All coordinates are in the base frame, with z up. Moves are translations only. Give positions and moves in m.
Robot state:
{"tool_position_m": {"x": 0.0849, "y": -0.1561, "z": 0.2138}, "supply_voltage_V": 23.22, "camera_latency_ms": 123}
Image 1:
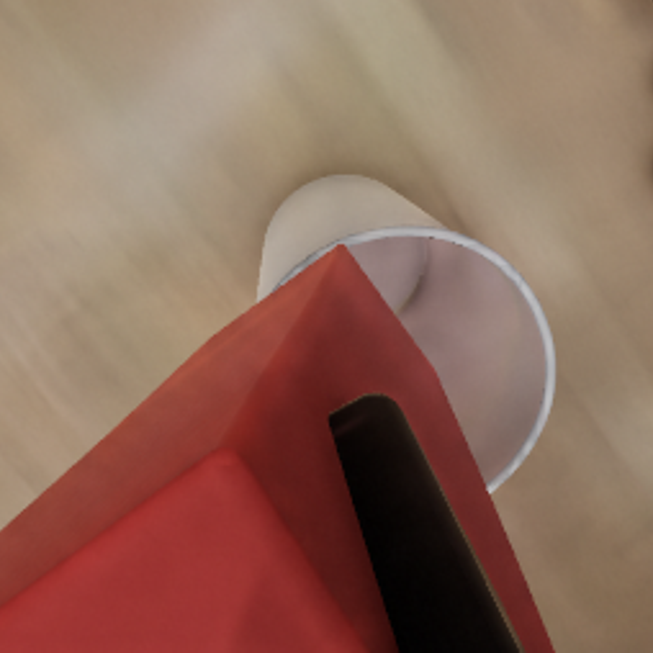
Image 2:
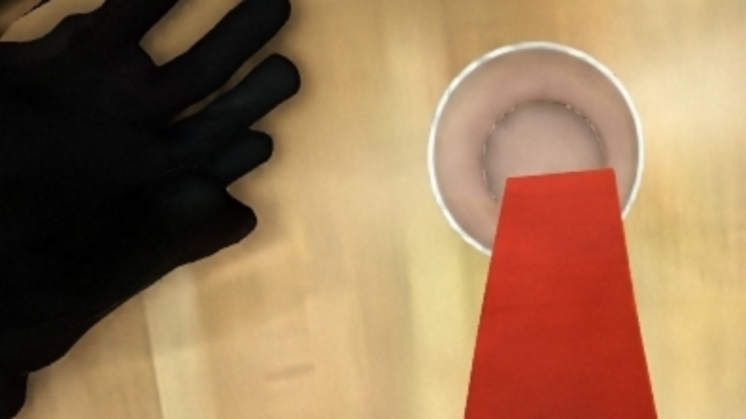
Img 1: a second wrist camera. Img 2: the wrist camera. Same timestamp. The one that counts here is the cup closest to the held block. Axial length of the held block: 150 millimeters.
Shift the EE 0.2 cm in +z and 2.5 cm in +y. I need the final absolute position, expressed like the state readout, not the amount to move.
{"x": 0.0849, "y": -0.1311, "z": 0.2158}
